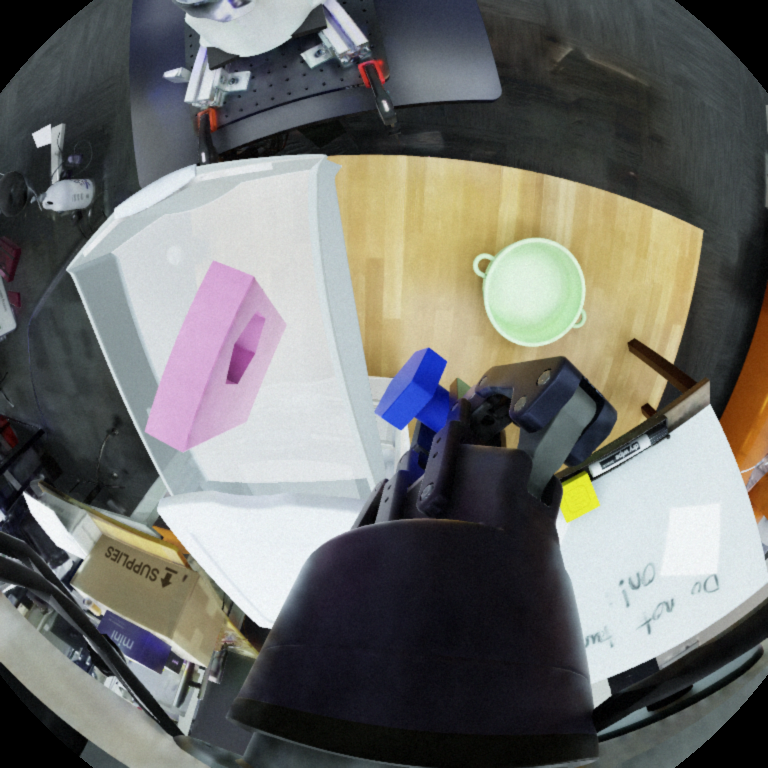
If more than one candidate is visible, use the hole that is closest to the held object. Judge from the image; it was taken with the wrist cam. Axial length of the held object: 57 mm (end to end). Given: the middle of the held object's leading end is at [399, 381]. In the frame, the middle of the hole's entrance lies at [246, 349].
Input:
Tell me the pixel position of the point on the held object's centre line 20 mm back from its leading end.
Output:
[428, 402]

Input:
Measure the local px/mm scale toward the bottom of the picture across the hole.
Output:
1.7

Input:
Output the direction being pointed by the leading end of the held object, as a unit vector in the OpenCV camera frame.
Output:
[-0.81, -0.57, -0.15]

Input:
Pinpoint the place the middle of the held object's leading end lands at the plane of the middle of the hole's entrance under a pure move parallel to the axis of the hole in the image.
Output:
[251, 317]

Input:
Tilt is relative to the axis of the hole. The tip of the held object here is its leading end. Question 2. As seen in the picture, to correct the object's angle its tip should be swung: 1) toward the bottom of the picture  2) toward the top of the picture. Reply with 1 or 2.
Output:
1

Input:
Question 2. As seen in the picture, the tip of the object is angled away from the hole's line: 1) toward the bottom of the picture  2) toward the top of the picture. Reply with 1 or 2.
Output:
2

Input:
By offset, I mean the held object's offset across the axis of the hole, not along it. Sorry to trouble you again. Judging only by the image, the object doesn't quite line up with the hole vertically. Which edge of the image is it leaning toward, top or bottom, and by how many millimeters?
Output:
Top, 17 mm

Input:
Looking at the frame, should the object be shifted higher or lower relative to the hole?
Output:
Lower

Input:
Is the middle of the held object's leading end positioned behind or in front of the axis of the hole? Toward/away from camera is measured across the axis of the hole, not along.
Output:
in front
